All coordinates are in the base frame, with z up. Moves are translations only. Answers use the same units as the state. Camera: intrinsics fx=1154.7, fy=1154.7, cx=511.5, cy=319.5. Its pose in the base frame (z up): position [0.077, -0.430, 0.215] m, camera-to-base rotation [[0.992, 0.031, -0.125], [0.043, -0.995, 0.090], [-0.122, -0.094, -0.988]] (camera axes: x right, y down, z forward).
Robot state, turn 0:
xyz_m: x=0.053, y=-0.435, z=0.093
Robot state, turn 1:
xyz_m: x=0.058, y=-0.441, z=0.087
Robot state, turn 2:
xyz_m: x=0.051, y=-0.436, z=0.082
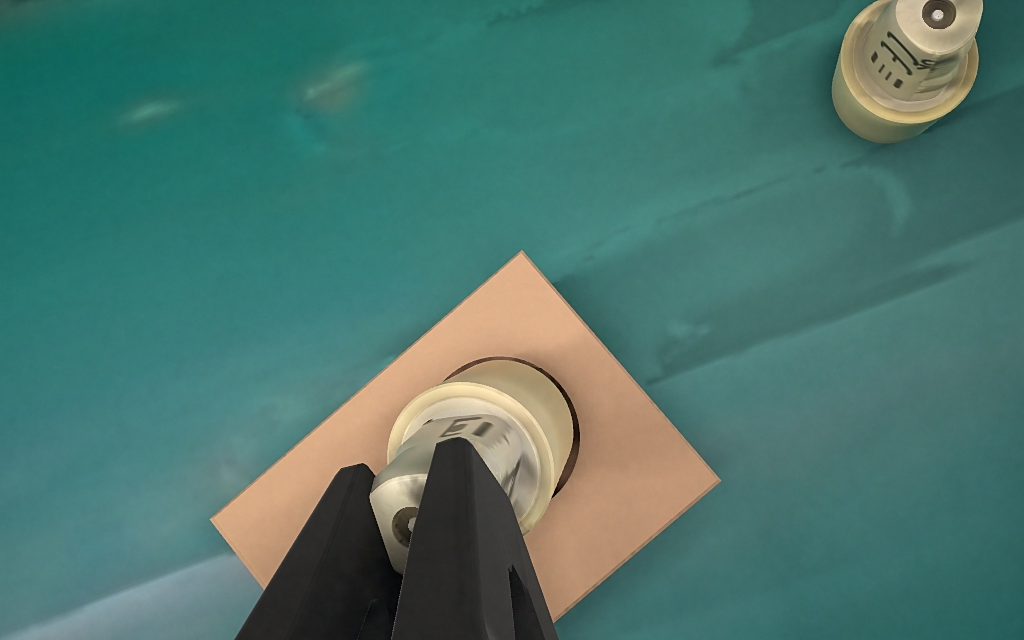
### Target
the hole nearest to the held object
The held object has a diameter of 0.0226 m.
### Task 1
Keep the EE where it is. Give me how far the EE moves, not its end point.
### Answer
x=0.000, y=0.000, z=0.000

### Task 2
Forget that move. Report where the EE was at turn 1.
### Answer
x=0.058, y=-0.441, z=0.087
